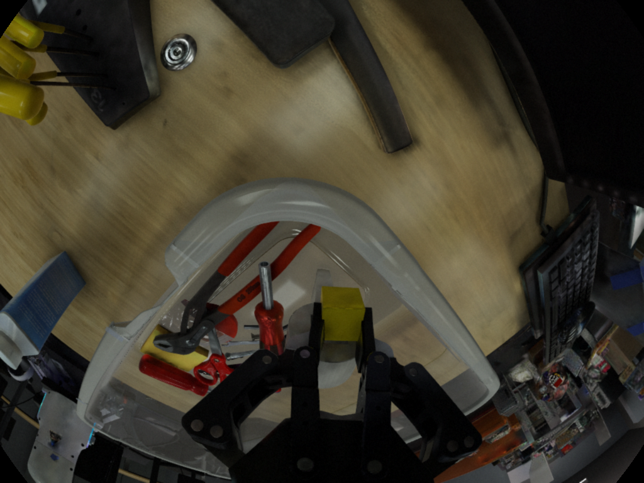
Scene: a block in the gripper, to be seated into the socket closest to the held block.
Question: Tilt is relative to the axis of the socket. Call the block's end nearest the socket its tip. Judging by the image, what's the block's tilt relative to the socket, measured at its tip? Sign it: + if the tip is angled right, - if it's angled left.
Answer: 8°
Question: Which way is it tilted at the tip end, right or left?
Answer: right
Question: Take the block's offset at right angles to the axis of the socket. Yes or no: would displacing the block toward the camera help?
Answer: No
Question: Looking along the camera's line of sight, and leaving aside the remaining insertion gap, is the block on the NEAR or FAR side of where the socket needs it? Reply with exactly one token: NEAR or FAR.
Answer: NEAR
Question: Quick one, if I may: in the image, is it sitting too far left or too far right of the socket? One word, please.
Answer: right
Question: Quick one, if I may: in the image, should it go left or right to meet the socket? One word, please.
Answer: left
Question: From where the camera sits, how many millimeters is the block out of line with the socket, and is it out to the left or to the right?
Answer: 6 mm, to the right
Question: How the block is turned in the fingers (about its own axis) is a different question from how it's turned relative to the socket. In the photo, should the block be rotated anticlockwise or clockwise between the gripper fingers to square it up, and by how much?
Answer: It should be rotated 5° clockwise between the fingers.
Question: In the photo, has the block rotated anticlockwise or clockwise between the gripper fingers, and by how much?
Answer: It has rotated 5° anticlockwise between the fingers.
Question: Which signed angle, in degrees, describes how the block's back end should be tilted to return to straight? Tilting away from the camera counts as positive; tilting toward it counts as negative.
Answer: -8°
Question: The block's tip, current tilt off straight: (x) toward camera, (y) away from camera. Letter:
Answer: x
